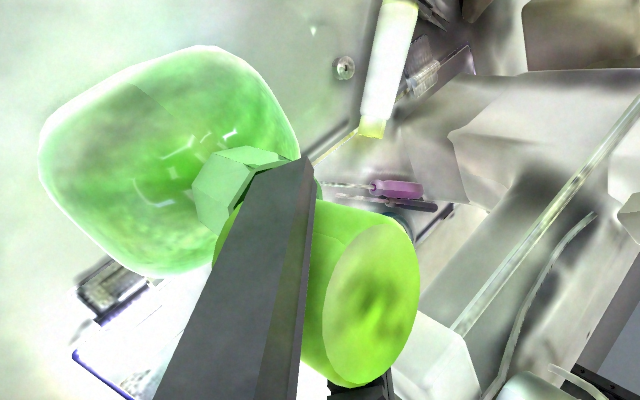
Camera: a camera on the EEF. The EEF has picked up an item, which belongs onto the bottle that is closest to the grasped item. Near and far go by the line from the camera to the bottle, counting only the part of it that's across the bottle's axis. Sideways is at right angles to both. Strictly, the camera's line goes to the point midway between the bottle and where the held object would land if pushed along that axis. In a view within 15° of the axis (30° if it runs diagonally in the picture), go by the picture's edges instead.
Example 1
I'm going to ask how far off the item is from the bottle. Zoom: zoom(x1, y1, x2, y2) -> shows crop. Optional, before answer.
zoom(160, 110, 450, 400)
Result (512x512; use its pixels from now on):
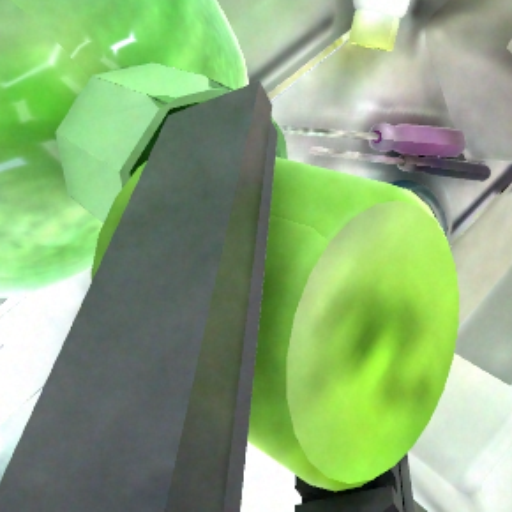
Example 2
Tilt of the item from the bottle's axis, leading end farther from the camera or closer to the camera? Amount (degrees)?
2° closer
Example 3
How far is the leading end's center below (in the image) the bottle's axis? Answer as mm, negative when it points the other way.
10.8
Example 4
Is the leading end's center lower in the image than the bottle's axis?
Yes
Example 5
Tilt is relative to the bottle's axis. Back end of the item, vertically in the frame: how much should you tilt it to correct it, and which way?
12°, down
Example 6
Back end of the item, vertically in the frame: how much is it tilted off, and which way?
12°, up
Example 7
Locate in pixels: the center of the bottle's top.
x=213, y=182
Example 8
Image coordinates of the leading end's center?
x=203, y=261
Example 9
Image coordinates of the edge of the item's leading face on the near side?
x=103, y=204
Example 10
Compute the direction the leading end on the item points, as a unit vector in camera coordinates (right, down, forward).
[-0.70, -0.07, 0.71]
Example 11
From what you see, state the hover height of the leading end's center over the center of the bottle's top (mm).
7.4
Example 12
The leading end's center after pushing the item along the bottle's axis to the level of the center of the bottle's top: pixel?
x=179, y=244
